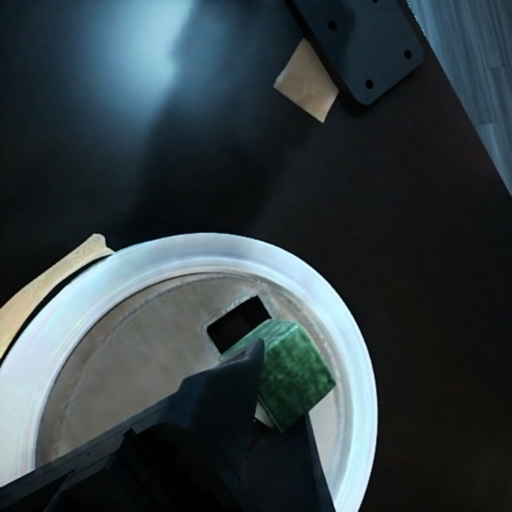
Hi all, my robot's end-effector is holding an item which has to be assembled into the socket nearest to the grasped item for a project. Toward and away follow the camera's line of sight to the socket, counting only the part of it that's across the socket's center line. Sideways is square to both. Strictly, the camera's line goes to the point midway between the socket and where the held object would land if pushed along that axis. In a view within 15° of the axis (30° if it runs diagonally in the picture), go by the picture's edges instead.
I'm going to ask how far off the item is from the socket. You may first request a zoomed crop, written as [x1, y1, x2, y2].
[150, 240, 420, 510]
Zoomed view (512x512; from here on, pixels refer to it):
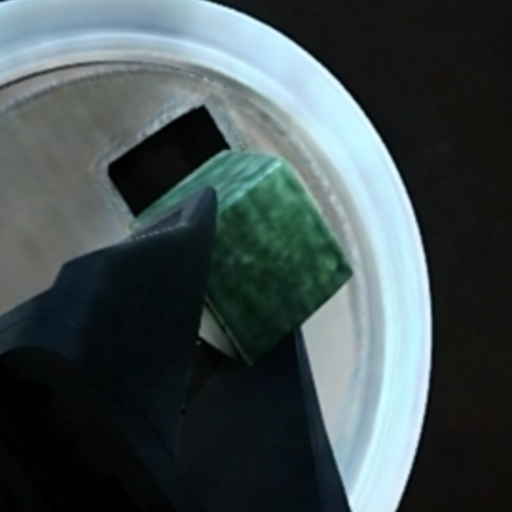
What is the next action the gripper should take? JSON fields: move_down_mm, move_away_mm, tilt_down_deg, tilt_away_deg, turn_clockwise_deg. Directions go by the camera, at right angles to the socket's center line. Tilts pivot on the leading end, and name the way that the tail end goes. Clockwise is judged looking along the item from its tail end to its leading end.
{"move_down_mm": -10.0, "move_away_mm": 2.2, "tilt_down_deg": 1, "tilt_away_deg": 1, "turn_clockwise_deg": 1}
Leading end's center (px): (209, 238)
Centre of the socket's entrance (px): (195, 188)
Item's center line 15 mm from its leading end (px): (237, 249)
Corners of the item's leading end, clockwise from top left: (122, 225), (224, 146), (289, 250), (194, 334)
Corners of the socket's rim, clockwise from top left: (102, 167), (211, 90), (279, 206), (178, 289)
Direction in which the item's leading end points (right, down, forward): [-0.38, 0.09, 0.92]
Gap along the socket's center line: 22.0 mm
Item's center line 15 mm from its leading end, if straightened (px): (238, 250)
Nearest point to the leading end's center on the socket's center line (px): (231, 199)
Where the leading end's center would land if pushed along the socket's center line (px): (174, 223)
